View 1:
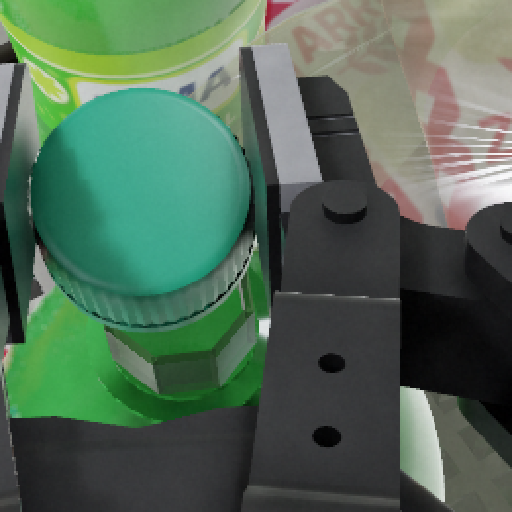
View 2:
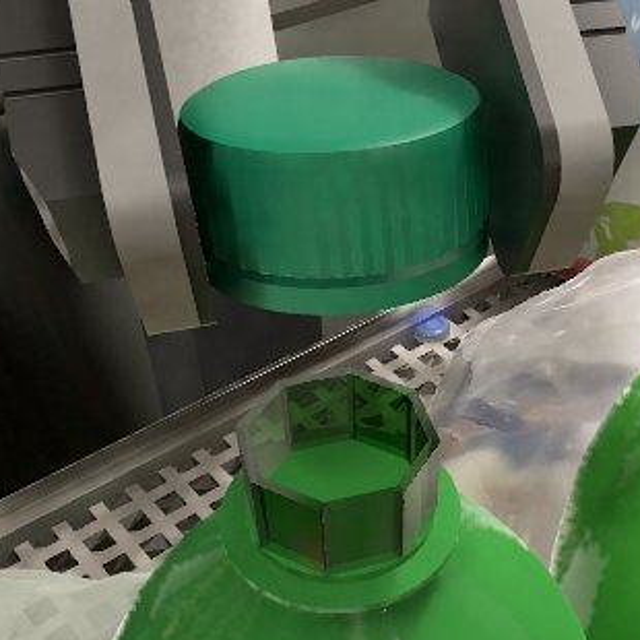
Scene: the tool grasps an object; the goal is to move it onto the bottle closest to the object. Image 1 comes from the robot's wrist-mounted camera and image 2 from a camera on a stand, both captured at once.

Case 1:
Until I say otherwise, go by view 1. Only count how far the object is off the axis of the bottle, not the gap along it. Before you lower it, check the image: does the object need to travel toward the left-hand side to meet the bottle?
No
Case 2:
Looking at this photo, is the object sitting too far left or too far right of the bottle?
It's sitting too far left.
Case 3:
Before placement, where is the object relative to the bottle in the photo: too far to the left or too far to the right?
It's too far to the left.
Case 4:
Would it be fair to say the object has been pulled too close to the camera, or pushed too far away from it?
pulled
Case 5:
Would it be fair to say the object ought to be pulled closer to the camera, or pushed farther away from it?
pushed
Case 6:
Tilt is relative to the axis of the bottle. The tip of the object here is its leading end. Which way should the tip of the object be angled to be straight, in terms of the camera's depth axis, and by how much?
Toward the camera, 10°
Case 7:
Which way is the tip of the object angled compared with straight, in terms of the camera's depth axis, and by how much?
Away from the camera, 10°
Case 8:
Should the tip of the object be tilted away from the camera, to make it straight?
No
